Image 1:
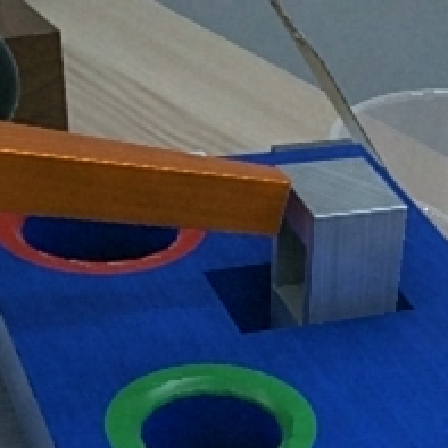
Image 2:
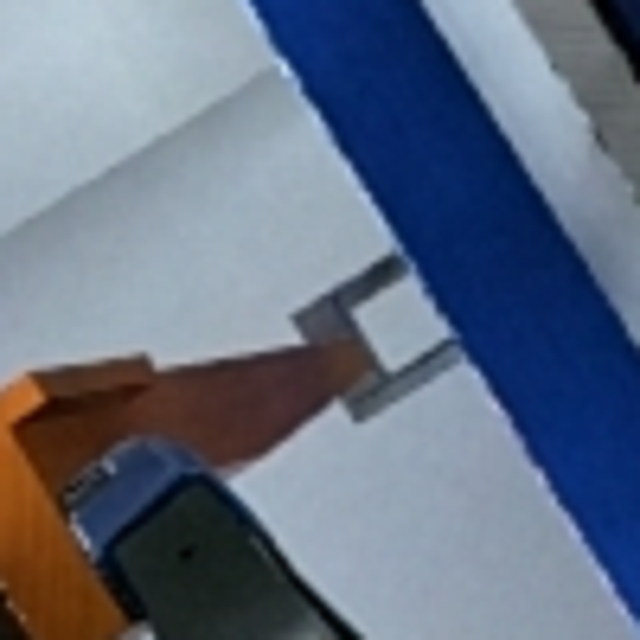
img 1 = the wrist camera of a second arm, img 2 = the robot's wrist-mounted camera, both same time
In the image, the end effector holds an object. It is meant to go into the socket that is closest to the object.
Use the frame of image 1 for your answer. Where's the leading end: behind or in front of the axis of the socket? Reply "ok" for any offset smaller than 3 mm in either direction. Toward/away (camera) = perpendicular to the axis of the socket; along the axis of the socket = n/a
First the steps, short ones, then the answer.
Leading end at (280, 202), socket at (291, 268)
Gap along the axis ≈ 1.8 mm
Pushed straight in, it lands at (291, 201)
Its miss has a component of 8.7 px toward the viewer
Scale that way ≈ 2.26 px/mm
Offset = 8.7 / 2.26 = 3.8 mm
So: In front
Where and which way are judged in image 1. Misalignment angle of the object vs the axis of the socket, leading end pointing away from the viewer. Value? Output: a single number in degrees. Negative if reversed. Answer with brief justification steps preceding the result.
If it were straight, the object would be seen about 71° from end-on
It's seen about 60° from end-on
Its back end leans 71 - 60 = 11° toward the viewer, so its leading end points away from the viewer
So: 11
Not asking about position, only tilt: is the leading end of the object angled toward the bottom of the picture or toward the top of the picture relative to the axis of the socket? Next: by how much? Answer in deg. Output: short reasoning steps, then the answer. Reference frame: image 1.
Leading end at (280, 202)
30 mm back along its center line: (74, 181)
If it were straight, that would be at (66, 224)
The difference has a component of 40.5 px toward the top of the picture
At about 8.24 px/mm, that's 40.5 / 8.24 = 4.9 mm
Its back end leans asin(4.9 / 30) = 9° that way, so its leading end points toward the bottom of the picture
So: Down, 9°
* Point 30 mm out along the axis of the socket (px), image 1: (87, 294)
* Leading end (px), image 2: (341, 369)
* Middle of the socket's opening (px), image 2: (405, 319)
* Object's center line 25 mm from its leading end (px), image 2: (276, 383)
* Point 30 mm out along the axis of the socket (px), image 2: (402, 318)
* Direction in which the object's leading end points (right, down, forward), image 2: [0.24, -0.02, 0.97]
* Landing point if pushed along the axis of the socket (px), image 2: (341, 369)
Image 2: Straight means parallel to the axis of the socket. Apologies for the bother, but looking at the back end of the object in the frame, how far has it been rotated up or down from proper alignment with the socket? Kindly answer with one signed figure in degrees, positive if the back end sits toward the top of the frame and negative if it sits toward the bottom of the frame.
-3°
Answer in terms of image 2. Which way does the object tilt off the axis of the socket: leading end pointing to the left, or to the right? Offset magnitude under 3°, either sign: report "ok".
Right
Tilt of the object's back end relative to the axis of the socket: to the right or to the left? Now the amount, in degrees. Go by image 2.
Left, 15°
